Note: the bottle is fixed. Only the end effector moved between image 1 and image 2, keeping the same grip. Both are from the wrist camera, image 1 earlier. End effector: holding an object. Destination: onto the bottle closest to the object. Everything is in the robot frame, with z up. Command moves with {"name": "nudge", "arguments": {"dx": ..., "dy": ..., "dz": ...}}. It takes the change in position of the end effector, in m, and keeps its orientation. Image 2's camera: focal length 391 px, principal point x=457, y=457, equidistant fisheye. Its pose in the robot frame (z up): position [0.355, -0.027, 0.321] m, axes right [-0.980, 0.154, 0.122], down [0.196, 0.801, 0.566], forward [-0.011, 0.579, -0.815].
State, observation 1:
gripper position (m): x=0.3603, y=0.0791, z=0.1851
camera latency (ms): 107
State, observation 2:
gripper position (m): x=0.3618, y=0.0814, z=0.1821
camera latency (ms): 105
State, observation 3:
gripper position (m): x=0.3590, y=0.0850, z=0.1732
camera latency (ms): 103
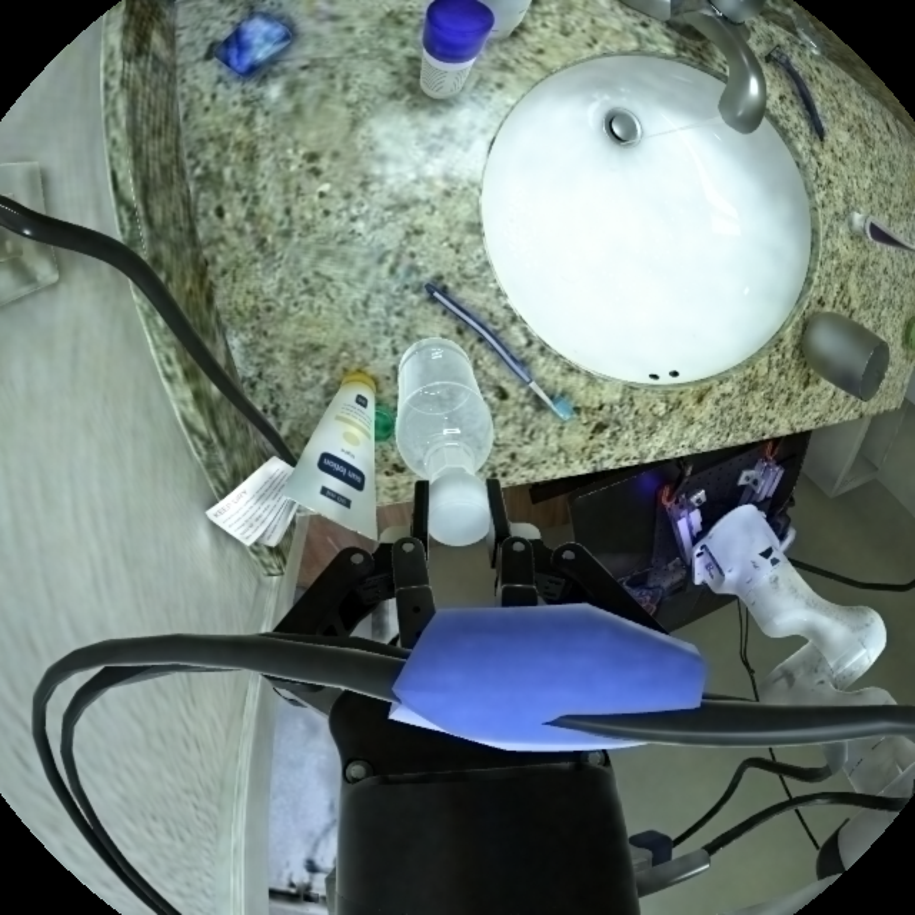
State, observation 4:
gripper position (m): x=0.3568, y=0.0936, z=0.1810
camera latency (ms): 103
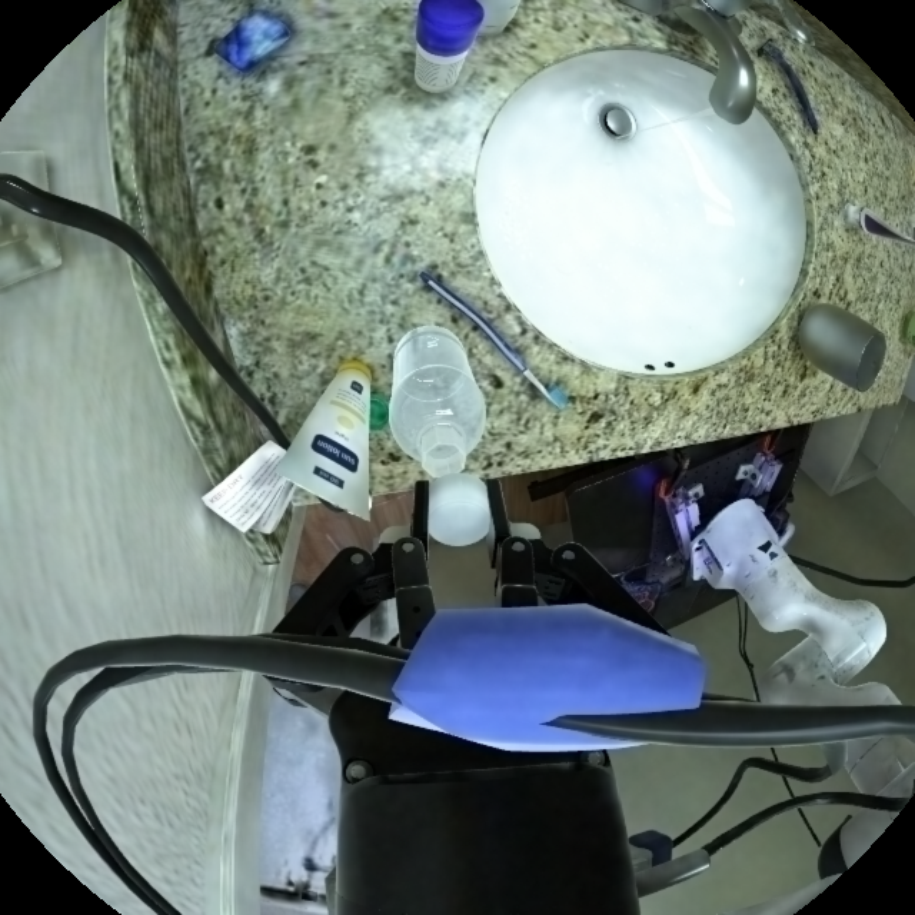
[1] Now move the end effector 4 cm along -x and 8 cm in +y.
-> {"name": "nudge", "arguments": {"dx": -0.0400, "dy": 0.0800, "dz": 0.0000}}

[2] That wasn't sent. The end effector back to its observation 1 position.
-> {"name": "nudge", "arguments": {"dx": 0.0035, "dy": -0.0145, "dz": 0.0041}}
